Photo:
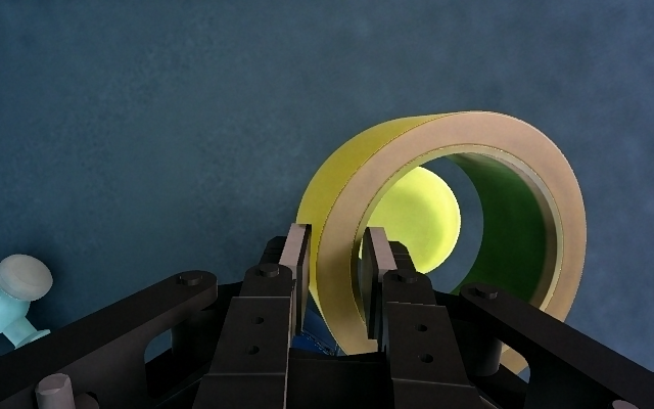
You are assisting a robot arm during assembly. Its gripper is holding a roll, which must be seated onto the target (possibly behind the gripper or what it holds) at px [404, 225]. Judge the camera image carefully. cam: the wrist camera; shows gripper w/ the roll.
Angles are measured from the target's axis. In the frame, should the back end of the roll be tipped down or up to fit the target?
up
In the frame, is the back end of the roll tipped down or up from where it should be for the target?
down
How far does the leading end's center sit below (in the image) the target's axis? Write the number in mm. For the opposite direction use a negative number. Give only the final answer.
0.1
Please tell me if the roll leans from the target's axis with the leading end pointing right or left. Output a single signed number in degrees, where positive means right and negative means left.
-19
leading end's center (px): (408, 230)
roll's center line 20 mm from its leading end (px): (427, 241)
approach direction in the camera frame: [0.12, -0.05, 0.99]
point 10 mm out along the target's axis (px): (405, 227)
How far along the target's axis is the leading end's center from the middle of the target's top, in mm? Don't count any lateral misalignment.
Can't tell exactly from nearly end-on: about 15 to 39 mm. A look from the side would settle it.
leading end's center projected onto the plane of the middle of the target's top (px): (405, 226)
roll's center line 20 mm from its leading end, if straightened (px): (411, 235)
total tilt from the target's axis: 20°
